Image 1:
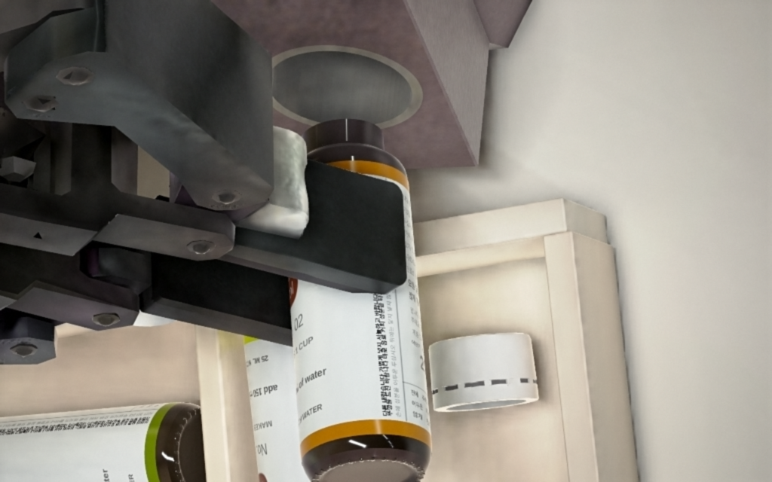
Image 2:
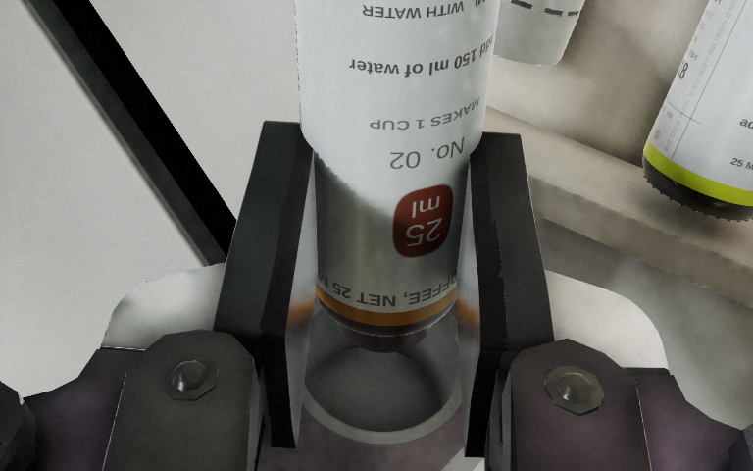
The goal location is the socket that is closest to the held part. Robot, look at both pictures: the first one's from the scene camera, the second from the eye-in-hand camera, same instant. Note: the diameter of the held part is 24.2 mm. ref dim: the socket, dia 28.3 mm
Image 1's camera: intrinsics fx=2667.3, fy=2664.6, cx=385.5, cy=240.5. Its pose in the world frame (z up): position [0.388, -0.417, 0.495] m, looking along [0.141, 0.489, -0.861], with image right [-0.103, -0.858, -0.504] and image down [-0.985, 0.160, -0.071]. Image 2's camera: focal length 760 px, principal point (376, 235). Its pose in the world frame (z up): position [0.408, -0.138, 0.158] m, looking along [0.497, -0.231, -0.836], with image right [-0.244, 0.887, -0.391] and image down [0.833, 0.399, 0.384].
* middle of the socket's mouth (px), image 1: (339, 89)
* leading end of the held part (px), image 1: (341, 138)
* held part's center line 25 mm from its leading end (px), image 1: (350, 255)
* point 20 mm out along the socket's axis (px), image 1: (328, 178)
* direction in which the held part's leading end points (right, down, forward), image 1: [-0.08, -0.90, 0.42]
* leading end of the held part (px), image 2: (384, 315)
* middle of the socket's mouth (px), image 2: (380, 355)
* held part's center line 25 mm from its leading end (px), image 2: (388, 197)
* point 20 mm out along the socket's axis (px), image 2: (390, 290)
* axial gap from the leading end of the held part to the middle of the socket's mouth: 10 mm
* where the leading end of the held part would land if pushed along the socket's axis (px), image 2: (379, 347)
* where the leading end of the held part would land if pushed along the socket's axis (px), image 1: (347, 92)
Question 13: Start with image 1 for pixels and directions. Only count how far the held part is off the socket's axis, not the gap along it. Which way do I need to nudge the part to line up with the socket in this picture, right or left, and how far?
Left, 2 mm
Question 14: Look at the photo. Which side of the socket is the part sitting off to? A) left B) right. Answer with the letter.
B
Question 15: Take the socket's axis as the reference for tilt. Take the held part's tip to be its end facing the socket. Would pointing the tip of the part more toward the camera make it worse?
Yes
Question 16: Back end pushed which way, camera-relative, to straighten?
Toward the camera.
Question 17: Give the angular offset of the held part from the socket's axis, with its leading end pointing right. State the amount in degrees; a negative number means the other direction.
-10
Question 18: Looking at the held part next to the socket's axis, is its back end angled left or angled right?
right
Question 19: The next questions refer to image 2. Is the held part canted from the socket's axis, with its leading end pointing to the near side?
yes
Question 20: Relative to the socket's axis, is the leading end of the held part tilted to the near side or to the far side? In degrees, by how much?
near side, 9°
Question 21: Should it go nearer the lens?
Yes
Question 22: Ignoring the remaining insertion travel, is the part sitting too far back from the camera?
Yes.
